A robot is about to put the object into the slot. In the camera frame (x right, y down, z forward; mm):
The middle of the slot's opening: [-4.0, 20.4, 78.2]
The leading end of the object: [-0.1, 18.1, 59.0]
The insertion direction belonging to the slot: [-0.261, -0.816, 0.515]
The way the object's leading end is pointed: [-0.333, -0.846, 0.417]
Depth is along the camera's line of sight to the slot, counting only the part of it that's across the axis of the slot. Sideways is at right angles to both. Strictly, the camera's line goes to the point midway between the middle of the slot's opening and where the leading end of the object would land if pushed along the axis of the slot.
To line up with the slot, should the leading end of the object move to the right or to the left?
Left
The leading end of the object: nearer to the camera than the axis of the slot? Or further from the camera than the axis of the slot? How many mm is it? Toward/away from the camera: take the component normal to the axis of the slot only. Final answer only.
Nearer, 17.3 mm
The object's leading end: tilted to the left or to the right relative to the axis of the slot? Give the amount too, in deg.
Left, 4 degrees
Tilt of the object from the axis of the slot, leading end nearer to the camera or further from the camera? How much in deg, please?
Nearer, 6 degrees
